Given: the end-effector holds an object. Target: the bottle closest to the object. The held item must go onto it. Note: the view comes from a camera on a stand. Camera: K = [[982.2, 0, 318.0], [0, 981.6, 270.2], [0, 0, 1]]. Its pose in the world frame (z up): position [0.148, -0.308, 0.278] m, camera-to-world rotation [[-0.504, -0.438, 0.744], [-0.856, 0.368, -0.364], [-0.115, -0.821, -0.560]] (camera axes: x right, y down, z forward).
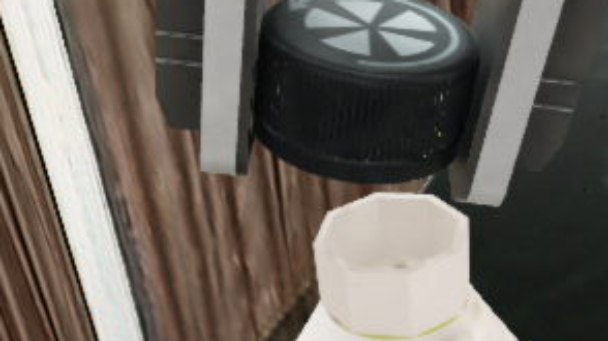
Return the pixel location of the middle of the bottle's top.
[391, 230]
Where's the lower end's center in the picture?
[356, 127]
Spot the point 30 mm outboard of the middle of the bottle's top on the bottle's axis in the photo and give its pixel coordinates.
[376, 59]
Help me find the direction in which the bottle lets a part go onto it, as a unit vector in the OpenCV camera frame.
[0.11, 0.82, 0.56]
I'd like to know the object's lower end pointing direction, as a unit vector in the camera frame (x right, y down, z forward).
[-0.10, 0.79, 0.60]
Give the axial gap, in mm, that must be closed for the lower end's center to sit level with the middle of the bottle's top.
20.9 mm
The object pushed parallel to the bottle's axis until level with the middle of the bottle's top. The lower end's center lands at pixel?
[368, 244]
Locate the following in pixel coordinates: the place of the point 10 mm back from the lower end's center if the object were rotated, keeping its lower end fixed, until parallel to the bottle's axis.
[349, 65]
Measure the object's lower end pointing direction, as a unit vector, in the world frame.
[0.16, 0.16, -0.97]
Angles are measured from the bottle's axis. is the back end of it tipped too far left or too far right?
right
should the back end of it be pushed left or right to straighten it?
left
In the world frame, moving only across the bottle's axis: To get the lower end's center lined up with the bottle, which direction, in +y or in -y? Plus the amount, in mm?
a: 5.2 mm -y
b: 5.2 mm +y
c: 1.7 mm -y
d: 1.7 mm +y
a
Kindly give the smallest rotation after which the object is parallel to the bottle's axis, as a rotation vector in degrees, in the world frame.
[-9, 9, 0]
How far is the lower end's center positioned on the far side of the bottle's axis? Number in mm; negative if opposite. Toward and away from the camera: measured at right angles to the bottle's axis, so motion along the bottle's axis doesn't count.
-3.5
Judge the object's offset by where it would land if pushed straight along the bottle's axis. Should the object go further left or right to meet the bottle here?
right
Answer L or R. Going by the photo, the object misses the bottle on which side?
L
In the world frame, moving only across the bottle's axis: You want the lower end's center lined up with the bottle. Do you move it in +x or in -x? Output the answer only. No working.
+x
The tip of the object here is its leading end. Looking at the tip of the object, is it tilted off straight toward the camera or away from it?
Away
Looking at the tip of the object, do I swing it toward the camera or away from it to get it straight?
Toward
